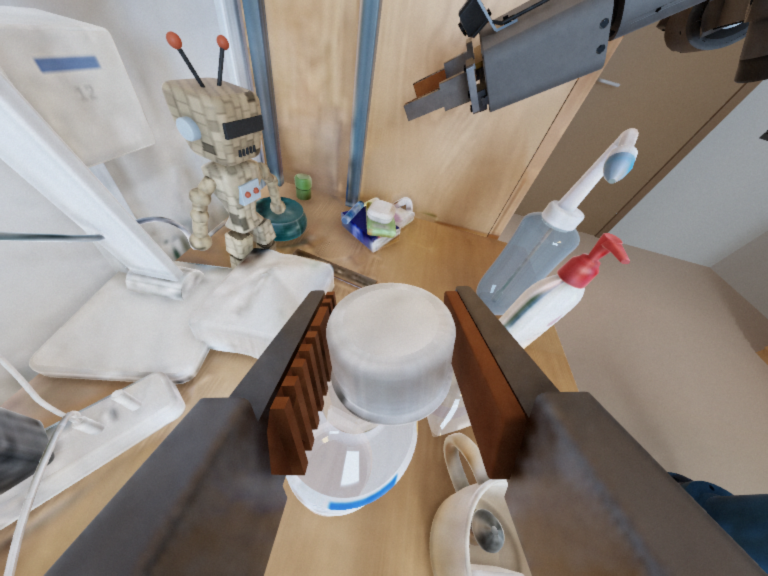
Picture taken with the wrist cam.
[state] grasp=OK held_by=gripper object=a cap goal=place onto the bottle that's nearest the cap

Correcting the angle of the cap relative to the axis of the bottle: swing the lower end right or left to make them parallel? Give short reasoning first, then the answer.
Lower end at x=390, y=365
10 mm back along its center line: x=390, y=339
If it were straight, that would be at x=400, y=345
The difference has a component of 11.3 px left
At about 4.38 px/mm, that's 11.3 / 4.38 = 2.6 mm
Its upper end leans asin(2.6 / 10) = 15° that way, so its lower end points right
Answer: Left
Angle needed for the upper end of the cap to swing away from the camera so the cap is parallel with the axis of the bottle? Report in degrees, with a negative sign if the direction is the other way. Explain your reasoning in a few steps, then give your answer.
If it were straight, the cap would be seen about 28° from end-on
It's seen about 35° from end-on
Its upper end leans 35 - 28 = 7° away from the camera, so its lower end points toward the camera
Answer: -7
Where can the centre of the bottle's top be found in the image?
x=360, y=381
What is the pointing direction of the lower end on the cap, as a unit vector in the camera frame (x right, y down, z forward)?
[0.02, 0.80, 0.61]
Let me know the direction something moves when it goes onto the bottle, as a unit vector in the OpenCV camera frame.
[-0.19, 0.66, 0.72]
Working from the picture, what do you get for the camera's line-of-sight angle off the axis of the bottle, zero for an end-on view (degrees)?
23 deg
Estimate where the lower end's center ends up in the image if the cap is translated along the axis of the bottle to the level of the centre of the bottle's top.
x=378, y=390
